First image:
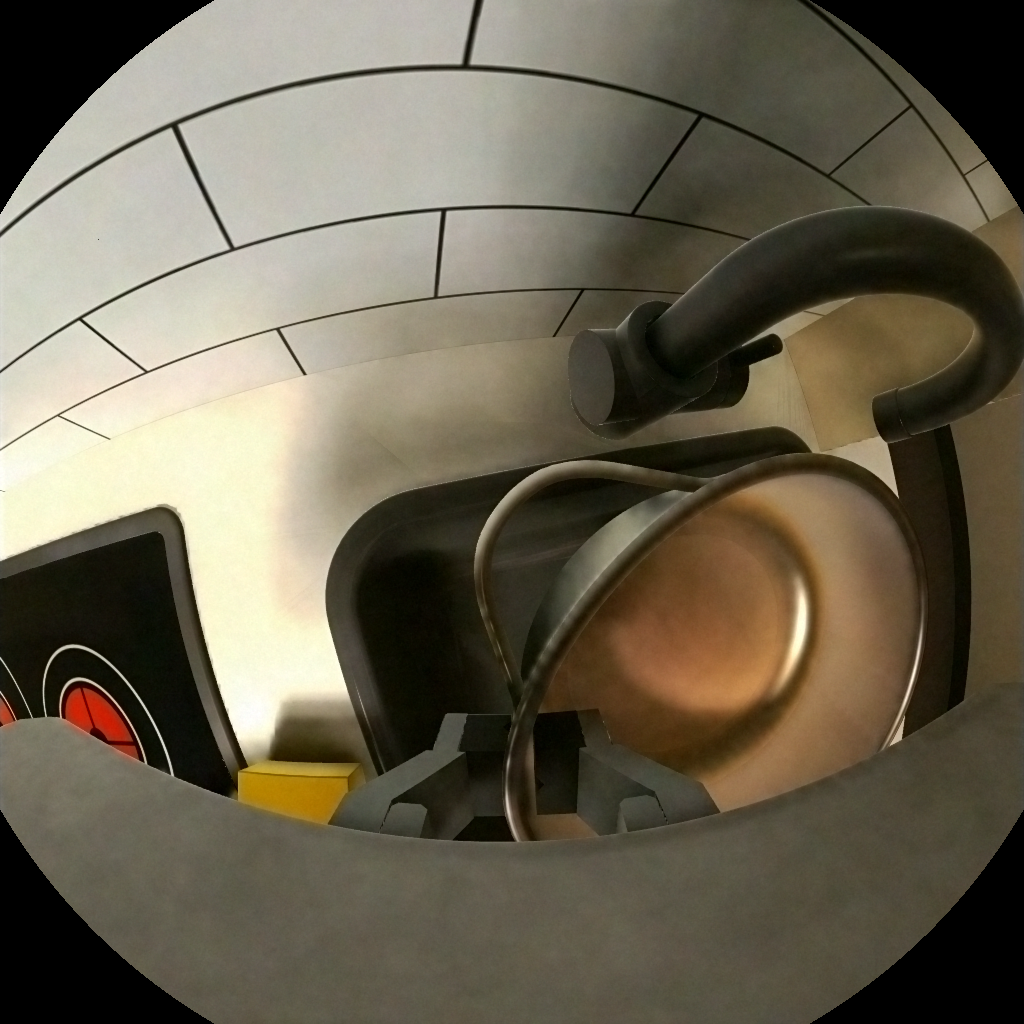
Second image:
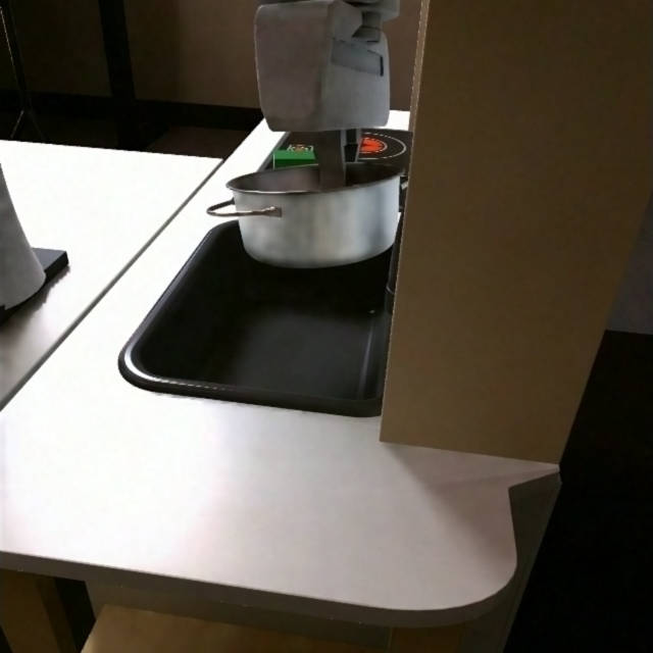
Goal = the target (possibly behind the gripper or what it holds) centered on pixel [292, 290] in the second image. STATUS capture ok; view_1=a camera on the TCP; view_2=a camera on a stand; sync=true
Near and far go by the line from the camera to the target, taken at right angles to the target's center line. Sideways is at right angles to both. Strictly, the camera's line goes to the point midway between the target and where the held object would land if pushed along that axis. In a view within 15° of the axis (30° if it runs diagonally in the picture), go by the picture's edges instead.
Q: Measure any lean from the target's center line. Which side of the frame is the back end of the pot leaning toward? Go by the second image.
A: Left
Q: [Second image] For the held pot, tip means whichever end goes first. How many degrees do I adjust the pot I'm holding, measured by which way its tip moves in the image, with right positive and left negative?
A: -6°
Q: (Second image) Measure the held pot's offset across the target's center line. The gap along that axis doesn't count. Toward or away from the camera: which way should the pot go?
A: Toward the camera
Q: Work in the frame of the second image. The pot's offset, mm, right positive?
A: 19.7 mm
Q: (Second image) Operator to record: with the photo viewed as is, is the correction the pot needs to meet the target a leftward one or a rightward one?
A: Leftward
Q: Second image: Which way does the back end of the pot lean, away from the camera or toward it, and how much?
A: Away from the camera, 11 degrees.
